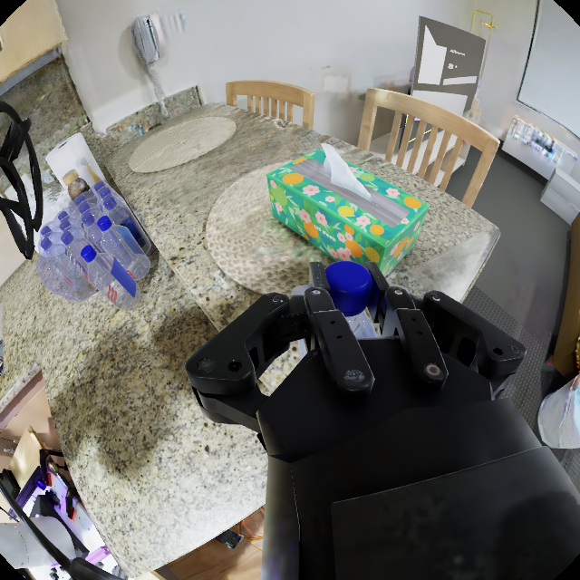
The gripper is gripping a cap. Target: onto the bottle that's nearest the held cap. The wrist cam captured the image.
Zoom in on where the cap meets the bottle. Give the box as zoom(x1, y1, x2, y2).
zoom(290, 270, 390, 370)
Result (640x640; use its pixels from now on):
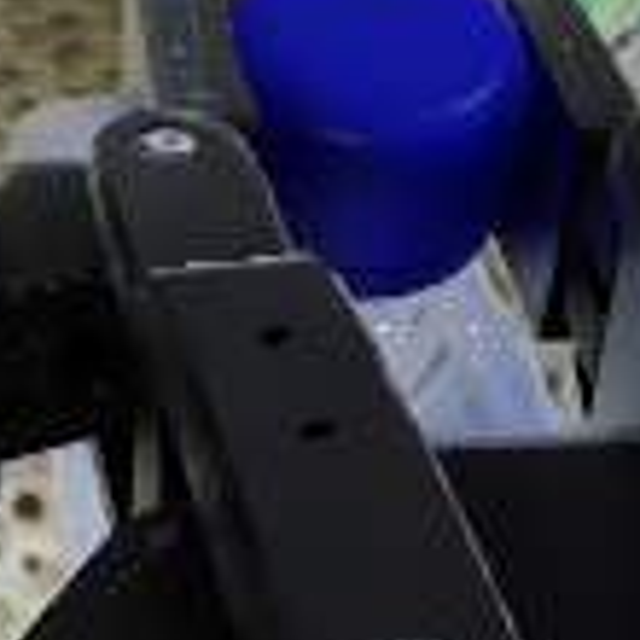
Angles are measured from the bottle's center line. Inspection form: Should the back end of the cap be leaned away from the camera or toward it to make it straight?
The back end should be leaned 14° toward the camera.
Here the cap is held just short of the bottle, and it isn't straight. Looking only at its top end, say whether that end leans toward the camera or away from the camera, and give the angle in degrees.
Away from the camera, 14°
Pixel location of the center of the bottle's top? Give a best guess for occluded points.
(354, 248)
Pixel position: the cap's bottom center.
(347, 187)
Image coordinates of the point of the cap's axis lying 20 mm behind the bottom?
(372, 28)
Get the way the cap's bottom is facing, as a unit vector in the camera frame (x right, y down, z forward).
[0.02, 0.72, 0.69]
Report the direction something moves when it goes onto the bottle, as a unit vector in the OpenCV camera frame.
[0.07, 0.54, 0.84]
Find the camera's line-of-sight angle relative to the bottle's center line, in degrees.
29 deg
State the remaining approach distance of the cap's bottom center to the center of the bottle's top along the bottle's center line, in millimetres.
11.6 mm
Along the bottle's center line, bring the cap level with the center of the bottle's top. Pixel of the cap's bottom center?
(335, 246)
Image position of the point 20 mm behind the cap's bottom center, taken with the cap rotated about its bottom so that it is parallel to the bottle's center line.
(368, 69)
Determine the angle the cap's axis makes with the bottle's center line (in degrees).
14 deg
